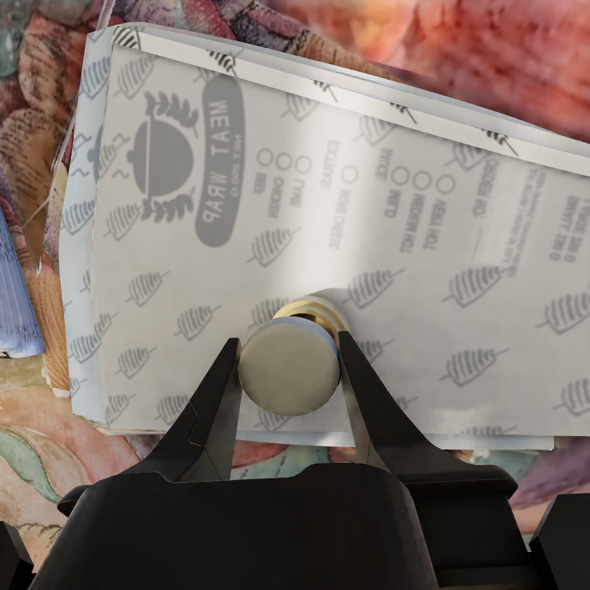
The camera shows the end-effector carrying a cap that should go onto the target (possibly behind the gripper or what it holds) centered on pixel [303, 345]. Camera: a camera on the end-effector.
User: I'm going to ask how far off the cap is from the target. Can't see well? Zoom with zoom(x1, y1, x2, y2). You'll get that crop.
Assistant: zoom(210, 270, 380, 440)
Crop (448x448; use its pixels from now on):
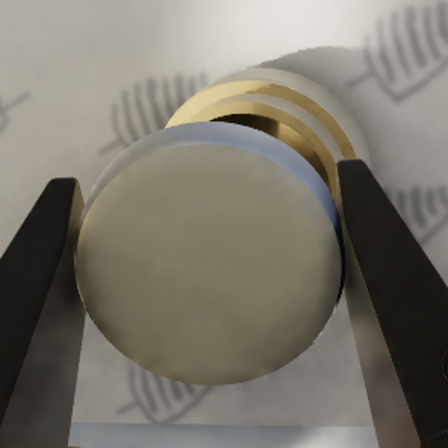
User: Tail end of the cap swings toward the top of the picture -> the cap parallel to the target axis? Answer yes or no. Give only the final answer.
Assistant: Yes
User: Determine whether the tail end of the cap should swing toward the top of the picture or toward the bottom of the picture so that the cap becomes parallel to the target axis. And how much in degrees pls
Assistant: Up, 6 degrees
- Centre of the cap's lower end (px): (211, 243)
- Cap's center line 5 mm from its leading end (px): (209, 259)
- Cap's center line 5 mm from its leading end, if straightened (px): (202, 255)
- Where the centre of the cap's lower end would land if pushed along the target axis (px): (248, 195)
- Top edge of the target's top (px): (247, 101)
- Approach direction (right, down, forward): [0.25, -0.18, 0.95]
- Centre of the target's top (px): (247, 197)
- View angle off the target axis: 22 degrees
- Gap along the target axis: 24.5 mm
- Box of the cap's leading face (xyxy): [81, 120, 342, 359]
